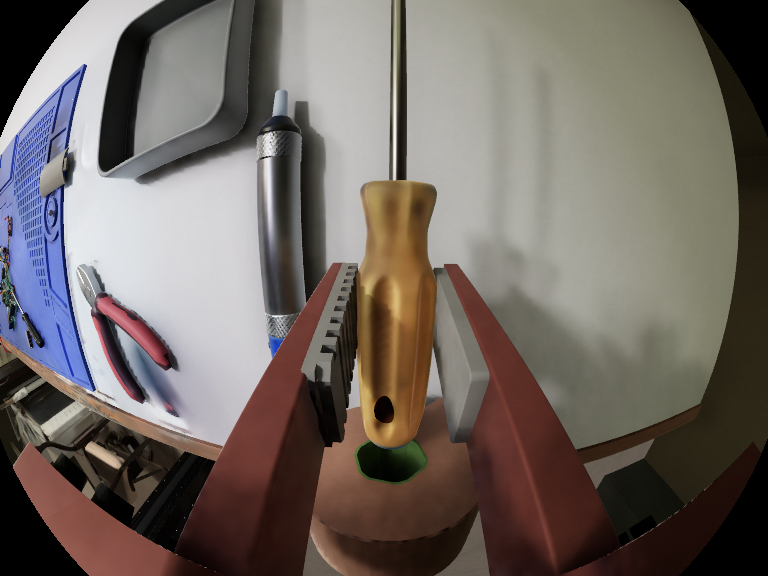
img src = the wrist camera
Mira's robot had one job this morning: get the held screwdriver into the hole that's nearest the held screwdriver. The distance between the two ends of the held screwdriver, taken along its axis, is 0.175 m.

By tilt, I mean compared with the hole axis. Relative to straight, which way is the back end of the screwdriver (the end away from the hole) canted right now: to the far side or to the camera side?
Camera side
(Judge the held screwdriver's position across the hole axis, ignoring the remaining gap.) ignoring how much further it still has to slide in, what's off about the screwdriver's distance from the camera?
it's too far
